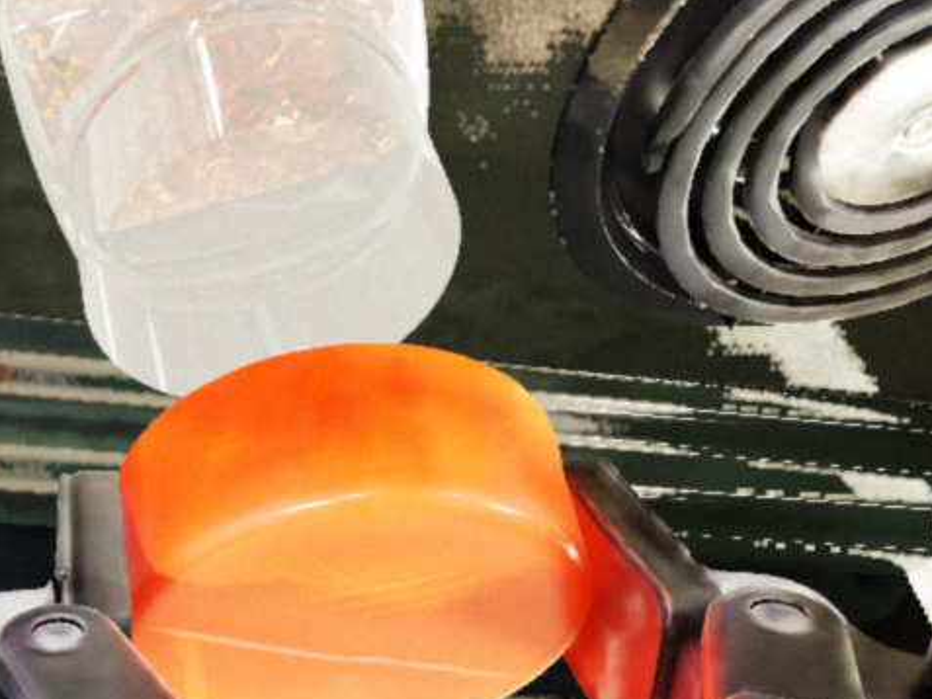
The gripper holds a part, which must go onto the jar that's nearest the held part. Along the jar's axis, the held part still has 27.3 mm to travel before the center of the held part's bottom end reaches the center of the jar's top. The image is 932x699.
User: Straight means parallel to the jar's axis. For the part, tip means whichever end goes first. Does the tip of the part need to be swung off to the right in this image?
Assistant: No.
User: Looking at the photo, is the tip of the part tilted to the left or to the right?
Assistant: To the right.
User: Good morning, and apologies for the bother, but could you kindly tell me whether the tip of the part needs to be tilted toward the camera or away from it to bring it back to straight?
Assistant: Toward
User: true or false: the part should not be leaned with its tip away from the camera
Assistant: true
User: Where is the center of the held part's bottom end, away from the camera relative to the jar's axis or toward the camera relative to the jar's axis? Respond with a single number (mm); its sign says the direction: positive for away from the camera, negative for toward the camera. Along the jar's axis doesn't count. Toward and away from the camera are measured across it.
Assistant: 12.0
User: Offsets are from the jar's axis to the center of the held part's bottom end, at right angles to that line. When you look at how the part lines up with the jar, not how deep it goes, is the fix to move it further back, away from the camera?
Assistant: No
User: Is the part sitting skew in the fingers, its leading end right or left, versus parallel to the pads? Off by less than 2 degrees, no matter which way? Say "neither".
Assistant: neither
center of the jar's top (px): (271, 278)
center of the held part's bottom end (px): (329, 492)
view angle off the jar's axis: 46 degrees
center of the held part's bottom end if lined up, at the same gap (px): (314, 437)
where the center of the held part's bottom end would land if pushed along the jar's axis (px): (287, 336)
